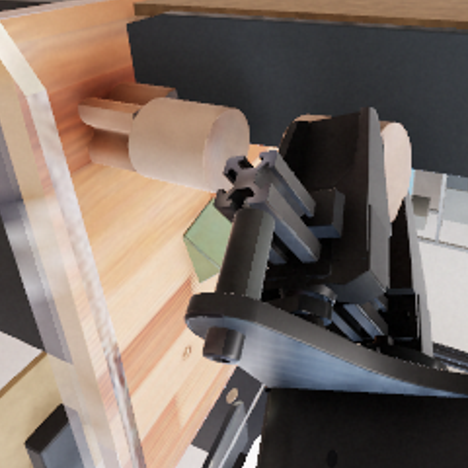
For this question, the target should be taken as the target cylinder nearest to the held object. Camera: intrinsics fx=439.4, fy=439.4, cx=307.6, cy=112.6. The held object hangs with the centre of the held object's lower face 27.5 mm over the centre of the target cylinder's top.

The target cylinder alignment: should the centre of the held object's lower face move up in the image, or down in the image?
Down

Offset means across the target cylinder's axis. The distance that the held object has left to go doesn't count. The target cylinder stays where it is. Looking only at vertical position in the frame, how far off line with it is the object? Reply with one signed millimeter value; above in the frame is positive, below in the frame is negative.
+2 mm

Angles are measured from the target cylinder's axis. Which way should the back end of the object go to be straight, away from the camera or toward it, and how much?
Away from the camera, 15 degrees.

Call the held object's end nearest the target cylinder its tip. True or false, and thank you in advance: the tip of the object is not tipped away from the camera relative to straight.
False

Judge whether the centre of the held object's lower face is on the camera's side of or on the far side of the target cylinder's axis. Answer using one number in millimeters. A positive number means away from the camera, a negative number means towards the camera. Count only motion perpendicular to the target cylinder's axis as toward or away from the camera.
0

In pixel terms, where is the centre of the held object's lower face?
(304, 159)

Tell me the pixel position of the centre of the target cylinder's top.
(228, 150)

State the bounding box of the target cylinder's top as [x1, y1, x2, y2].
[202, 107, 249, 193]

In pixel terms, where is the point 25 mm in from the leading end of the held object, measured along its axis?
(375, 171)

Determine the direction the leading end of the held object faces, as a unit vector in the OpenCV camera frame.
[-0.81, -0.07, 0.58]

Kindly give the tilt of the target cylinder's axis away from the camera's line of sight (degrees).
60 degrees

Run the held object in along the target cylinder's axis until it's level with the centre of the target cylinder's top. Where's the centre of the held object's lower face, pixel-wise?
(229, 145)

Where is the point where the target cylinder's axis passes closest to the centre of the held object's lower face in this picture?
(303, 165)
